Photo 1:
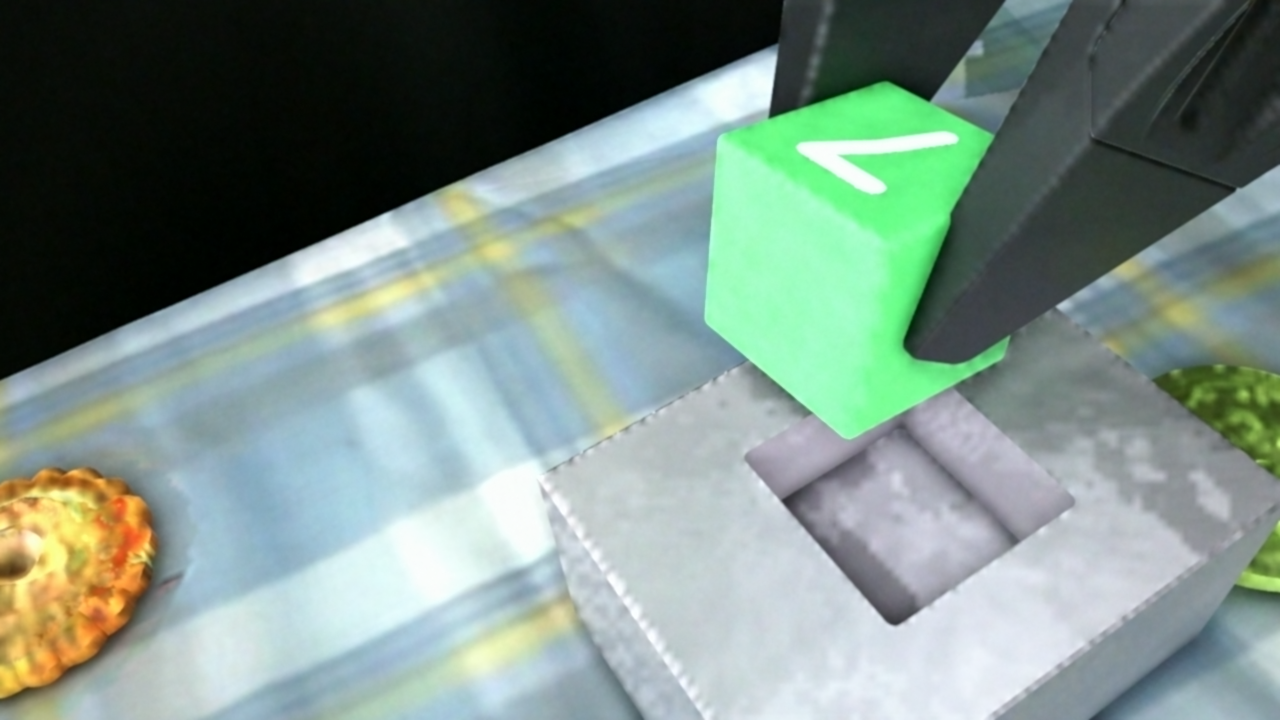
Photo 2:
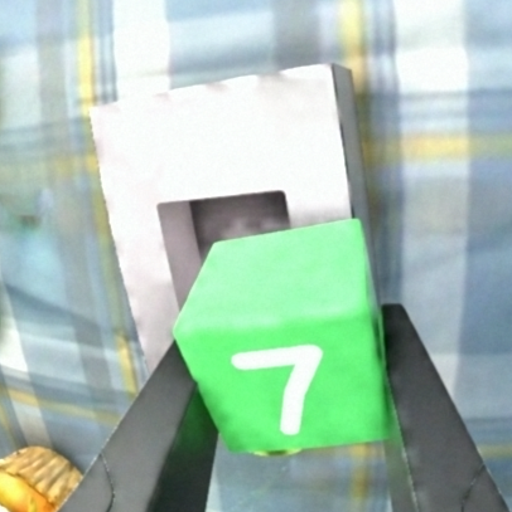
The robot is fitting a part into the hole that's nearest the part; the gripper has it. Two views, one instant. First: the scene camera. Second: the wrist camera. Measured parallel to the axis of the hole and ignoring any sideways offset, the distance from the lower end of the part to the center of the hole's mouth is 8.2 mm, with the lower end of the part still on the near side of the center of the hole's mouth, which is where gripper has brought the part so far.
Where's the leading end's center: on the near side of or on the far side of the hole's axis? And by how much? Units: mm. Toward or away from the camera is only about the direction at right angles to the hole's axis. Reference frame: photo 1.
far side, 15.9 mm
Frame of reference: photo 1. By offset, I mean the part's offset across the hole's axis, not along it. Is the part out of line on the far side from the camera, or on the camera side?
On the far side from the camera, 15.9 mm.
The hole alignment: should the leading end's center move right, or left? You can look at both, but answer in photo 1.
right
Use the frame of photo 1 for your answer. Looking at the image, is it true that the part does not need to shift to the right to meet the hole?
No
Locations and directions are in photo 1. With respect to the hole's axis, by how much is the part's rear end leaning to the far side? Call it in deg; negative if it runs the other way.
11
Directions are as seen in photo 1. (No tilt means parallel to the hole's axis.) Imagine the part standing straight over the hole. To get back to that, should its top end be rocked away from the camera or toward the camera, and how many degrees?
Toward the camera, 11 degrees.
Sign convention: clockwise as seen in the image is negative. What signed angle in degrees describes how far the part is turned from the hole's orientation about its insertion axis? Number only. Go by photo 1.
3
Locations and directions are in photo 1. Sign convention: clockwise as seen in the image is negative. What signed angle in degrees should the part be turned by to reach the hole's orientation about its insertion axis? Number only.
-3
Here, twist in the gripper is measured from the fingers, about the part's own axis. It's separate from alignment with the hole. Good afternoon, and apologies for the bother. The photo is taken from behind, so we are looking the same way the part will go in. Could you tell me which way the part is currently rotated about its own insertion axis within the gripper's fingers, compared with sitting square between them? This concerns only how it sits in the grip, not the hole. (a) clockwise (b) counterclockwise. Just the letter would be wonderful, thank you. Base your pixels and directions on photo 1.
b
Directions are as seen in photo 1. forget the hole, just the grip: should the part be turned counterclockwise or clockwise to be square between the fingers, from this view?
clockwise
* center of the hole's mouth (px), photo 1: [904, 478]
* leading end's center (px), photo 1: [850, 341]
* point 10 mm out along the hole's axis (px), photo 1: [913, 434]
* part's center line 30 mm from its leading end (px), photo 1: [886, 150]
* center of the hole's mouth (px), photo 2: [229, 263]
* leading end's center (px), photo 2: [301, 292]
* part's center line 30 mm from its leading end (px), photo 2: [288, 393]
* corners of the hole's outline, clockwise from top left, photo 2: [155, 203], [284, 189], [305, 321], [182, 324]
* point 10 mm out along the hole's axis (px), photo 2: [214, 278]
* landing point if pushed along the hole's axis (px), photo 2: [308, 278]
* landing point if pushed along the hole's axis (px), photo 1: [847, 378]
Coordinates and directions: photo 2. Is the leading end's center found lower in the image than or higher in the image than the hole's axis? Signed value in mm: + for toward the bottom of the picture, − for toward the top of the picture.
2.2
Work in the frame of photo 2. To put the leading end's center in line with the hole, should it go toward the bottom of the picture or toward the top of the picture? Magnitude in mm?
up, 2.2 mm
